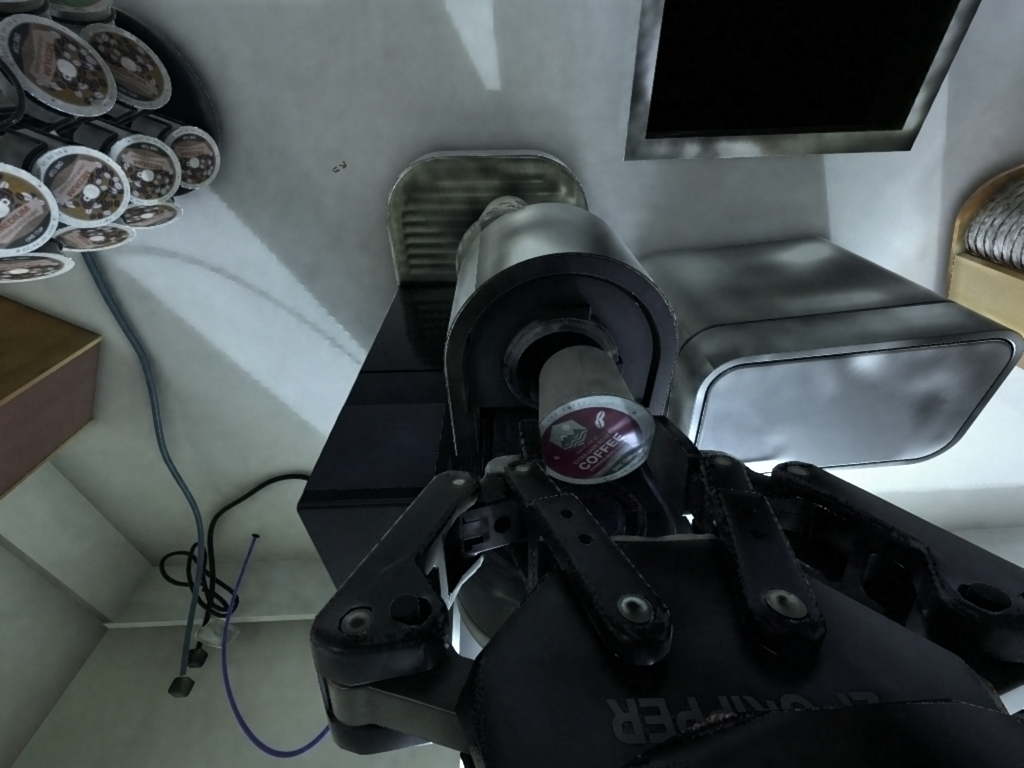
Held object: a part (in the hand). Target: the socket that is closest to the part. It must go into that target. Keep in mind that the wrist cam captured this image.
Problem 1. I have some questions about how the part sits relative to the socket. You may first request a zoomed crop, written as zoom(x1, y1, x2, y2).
zoom(430, 320, 640, 530)
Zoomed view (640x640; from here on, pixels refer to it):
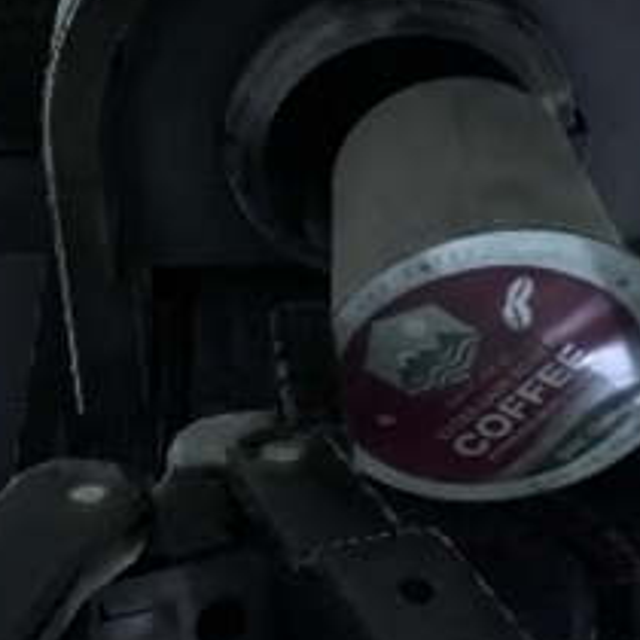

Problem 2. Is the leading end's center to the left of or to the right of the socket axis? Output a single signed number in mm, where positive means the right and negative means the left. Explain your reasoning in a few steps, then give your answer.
Leading end at (449, 174), socket at (402, 158)
Gap along the axis ≈ 7.6 mm
Pushed straight in, it lands at (442, 147)
Its miss has a component of 41.8 px to the right
Scale that way ≈ 6.16 px/mm
Offset = 41.8 / 6.16 = 6.8 mm
Final answer: 6.8

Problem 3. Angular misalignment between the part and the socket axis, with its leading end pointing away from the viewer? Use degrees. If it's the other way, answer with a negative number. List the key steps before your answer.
If it were straight, the part would be seen about 37° from end-on
It's seen about 38° from end-on
Its back end leans 38 - 37 = 1° away from the viewer, so its leading end points toward the viewer
Final answer: -1
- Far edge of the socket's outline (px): (429, 262)
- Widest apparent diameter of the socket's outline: 282 px
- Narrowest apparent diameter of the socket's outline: 228 px
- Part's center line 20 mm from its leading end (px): (469, 255)
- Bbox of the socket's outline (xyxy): [264, 35, 540, 264]
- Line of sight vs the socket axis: 36°
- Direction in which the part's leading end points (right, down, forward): [-0.02, -0.61, 0.79]
